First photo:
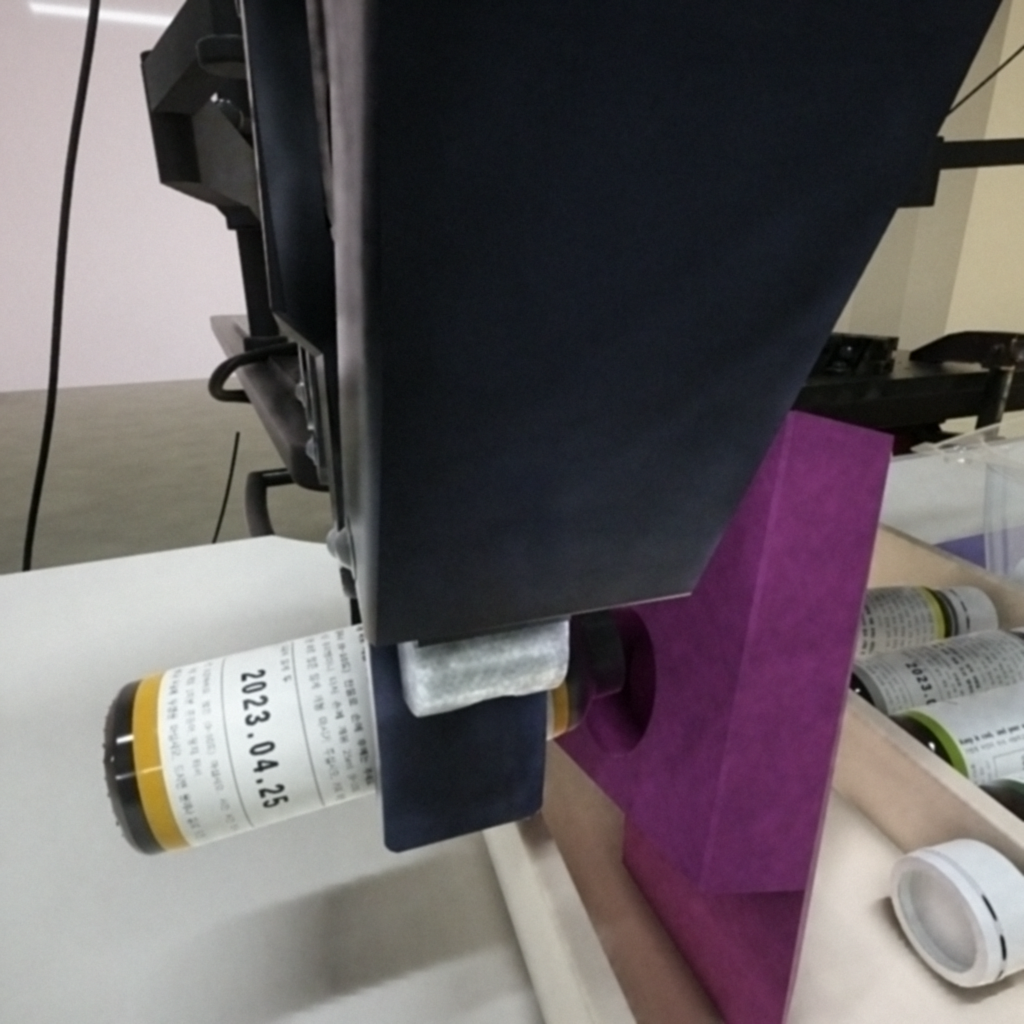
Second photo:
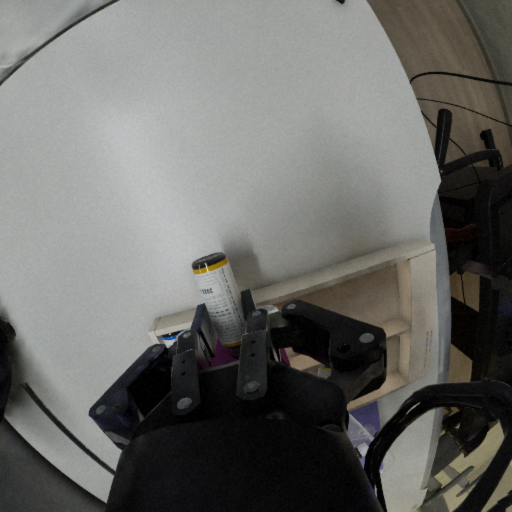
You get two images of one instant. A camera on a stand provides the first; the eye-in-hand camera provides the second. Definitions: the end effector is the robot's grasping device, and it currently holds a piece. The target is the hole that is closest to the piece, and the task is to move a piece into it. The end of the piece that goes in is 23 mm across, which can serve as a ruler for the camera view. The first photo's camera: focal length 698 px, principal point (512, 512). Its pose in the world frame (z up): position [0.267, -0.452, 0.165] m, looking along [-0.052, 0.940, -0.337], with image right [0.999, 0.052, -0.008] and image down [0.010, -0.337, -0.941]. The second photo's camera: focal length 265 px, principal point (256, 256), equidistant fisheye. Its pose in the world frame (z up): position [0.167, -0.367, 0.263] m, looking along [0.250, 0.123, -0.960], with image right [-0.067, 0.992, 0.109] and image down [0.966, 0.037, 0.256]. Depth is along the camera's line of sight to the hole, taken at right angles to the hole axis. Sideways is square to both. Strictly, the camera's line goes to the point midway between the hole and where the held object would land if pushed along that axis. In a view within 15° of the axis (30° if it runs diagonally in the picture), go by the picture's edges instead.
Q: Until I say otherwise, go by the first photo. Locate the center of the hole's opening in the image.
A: (615, 678)
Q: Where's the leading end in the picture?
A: (603, 642)
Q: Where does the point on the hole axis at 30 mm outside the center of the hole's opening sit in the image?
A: (443, 665)
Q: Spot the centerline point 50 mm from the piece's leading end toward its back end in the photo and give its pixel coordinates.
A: (281, 728)
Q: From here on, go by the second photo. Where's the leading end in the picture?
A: (242, 349)
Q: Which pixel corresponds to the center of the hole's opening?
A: (244, 346)
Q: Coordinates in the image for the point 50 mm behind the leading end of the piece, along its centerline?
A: (217, 286)
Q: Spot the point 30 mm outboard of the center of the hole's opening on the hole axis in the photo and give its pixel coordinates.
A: (232, 319)
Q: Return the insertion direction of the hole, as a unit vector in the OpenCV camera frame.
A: [0.23, 0.82, 0.52]
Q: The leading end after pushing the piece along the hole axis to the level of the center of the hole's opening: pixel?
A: (243, 354)
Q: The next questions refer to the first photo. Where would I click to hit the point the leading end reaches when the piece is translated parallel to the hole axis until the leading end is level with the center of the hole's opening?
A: (631, 644)
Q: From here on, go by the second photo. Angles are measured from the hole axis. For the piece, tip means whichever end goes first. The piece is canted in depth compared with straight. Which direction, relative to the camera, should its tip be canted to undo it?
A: Away from the camera
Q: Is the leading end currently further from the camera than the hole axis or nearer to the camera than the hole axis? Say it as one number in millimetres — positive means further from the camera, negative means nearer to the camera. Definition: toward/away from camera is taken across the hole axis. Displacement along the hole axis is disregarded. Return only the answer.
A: -6.9
